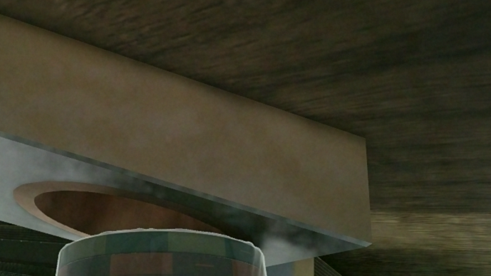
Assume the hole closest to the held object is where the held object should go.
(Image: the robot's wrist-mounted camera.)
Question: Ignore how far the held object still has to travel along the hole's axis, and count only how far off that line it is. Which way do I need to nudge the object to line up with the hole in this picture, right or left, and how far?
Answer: Left, 7.0 mm

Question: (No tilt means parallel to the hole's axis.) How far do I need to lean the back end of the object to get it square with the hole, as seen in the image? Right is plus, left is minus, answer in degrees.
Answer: -10.7°

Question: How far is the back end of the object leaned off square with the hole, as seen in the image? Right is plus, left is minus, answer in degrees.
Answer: 10.7°

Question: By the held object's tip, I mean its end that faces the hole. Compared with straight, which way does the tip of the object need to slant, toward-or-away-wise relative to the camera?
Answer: Toward the camera

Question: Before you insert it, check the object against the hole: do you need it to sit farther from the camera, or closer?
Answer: Farther

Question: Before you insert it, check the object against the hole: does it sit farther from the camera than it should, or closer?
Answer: Closer

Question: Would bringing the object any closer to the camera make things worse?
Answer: Yes
